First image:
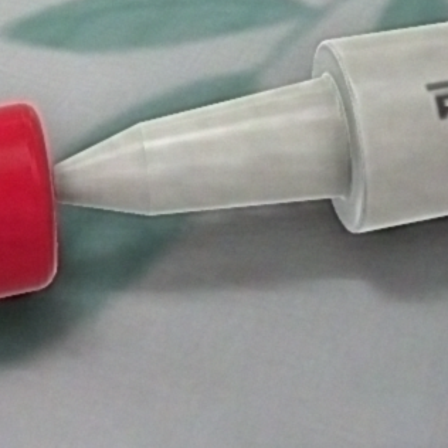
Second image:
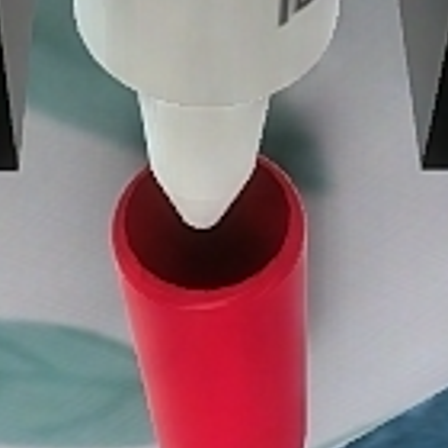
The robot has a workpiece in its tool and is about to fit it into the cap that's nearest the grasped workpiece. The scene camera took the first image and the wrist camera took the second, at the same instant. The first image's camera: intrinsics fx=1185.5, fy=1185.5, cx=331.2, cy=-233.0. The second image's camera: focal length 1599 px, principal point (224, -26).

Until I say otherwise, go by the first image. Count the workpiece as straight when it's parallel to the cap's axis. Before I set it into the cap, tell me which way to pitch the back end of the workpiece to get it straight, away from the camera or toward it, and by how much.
Away from the camera by 4.6°
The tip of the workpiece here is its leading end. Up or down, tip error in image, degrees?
Up 1.7°
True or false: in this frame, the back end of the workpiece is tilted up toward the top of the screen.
False
